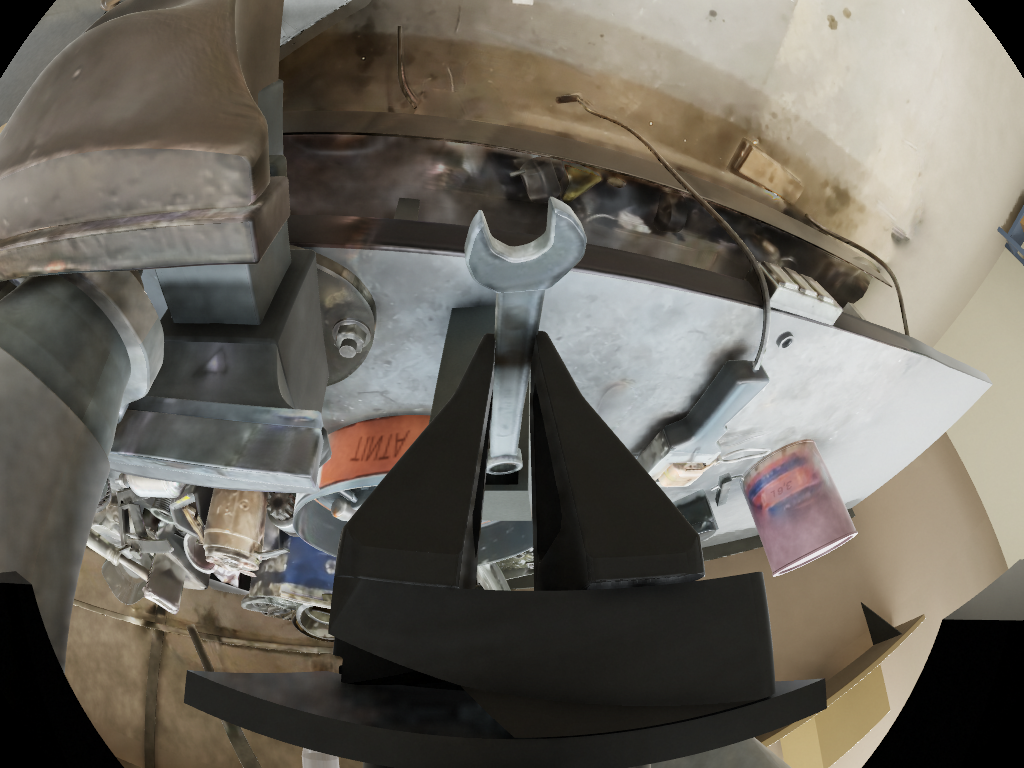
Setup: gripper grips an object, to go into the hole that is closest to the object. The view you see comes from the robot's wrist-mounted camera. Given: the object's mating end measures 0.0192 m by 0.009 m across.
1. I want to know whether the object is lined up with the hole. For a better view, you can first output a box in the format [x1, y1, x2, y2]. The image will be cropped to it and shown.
[410, 370, 570, 530]
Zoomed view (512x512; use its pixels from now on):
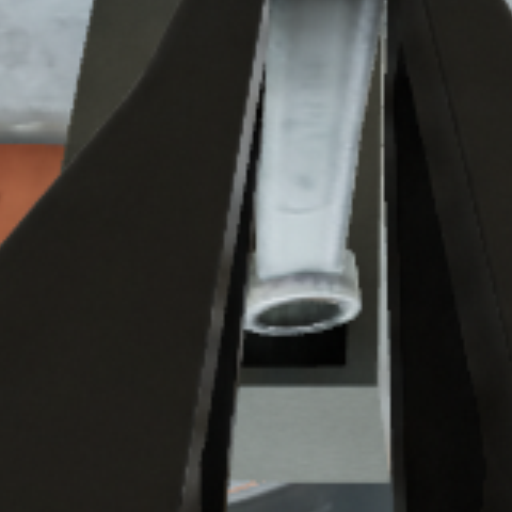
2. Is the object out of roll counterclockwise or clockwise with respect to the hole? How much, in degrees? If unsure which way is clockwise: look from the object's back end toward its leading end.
9° counterclockwise
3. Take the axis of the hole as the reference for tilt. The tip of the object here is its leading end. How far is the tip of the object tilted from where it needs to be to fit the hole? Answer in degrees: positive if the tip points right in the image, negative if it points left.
-6°
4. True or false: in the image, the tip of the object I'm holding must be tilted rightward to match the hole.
True
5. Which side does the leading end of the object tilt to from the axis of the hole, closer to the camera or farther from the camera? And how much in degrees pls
12° farther
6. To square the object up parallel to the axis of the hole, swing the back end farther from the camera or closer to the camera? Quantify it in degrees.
12° farther
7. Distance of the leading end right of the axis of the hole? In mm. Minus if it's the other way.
3
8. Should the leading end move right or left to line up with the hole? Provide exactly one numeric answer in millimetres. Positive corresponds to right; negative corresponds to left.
-3
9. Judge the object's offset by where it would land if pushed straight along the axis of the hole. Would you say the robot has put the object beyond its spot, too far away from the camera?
Yes
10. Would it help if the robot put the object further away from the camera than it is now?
No
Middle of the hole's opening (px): [282, 337]
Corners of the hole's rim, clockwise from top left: [221, 308], [348, 307], [346, 366], [216, 366]
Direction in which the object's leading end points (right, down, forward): [-0.06, 0.50, 0.86]
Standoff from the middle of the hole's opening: 4 mm
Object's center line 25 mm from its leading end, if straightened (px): [276, 228]
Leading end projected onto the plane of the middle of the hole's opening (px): [296, 321]
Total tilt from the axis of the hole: 13°
